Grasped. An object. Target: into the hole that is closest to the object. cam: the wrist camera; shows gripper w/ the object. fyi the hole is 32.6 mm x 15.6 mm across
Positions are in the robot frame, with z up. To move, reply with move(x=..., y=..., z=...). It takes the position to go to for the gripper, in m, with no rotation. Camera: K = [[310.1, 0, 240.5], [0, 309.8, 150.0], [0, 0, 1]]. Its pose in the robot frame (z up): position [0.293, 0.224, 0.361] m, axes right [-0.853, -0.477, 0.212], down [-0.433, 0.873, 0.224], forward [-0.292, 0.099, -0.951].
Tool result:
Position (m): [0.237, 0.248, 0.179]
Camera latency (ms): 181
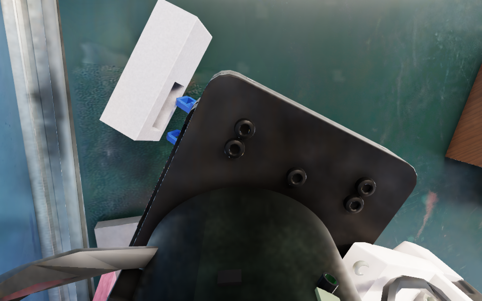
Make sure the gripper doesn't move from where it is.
move(x=0.237, y=0.248, z=0.179)
